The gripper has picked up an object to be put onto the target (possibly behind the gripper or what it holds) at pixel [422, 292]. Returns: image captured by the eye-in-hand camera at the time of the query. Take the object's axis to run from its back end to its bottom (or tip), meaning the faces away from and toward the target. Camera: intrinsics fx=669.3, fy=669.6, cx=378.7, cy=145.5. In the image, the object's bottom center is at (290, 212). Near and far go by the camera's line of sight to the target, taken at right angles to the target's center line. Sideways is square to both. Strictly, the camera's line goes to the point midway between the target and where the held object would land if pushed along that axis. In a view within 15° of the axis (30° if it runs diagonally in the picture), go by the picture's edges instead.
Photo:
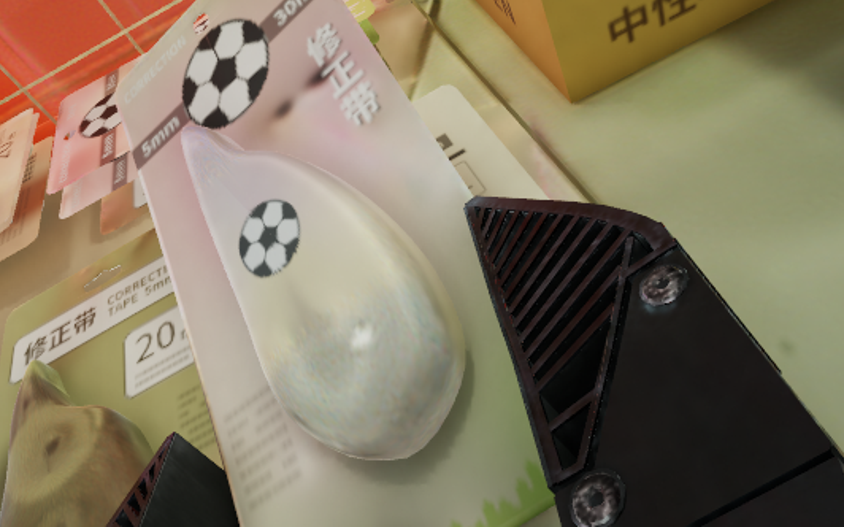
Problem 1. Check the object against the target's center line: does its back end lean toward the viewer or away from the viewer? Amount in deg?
toward, 15°
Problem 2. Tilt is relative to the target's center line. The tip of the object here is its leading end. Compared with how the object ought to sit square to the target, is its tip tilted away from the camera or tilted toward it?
Away from the camera
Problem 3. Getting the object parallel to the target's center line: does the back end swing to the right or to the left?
right
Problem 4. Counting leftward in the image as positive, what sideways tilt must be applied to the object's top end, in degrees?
-20°
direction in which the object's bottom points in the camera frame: [0.52, 0.30, 0.80]
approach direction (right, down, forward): [0.39, 0.68, 0.63]
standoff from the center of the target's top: 0.0498 m
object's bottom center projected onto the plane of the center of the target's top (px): (371, 317)
